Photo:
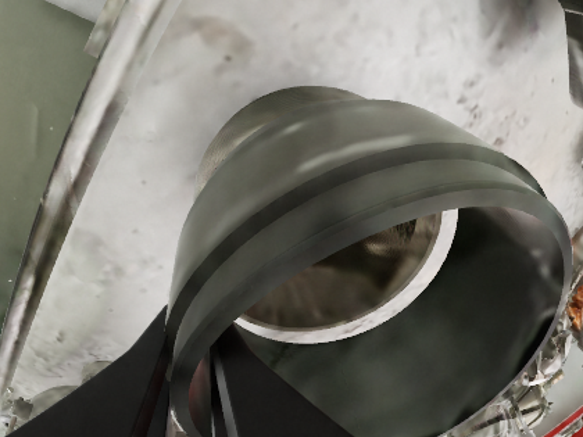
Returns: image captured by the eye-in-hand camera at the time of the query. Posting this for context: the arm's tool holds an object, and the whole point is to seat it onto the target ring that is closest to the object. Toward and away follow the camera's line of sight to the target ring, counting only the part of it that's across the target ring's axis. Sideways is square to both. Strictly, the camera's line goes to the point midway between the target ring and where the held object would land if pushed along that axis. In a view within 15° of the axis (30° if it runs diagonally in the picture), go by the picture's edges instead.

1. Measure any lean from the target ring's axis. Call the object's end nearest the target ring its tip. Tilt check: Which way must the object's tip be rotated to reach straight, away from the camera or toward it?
The tip must be rotated 4° toward the camera.
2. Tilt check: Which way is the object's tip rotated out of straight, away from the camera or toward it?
The tip is rotated 4° away from the camera.
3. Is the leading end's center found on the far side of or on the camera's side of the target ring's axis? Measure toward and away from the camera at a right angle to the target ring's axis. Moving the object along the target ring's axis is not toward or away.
Camera's side
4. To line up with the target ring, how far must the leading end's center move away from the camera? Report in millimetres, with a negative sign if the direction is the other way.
11.1
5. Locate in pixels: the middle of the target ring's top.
[329, 250]
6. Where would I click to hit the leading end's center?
[339, 250]
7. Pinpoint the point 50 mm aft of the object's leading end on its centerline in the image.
[383, 349]
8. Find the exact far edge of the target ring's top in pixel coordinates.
[358, 320]
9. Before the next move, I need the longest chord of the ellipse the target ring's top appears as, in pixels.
256 px
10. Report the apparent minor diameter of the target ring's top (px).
195 px
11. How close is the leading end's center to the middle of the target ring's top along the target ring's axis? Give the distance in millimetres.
14.1 mm
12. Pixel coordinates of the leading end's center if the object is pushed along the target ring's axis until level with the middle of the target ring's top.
[329, 228]
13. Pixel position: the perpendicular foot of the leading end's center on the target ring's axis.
[338, 272]
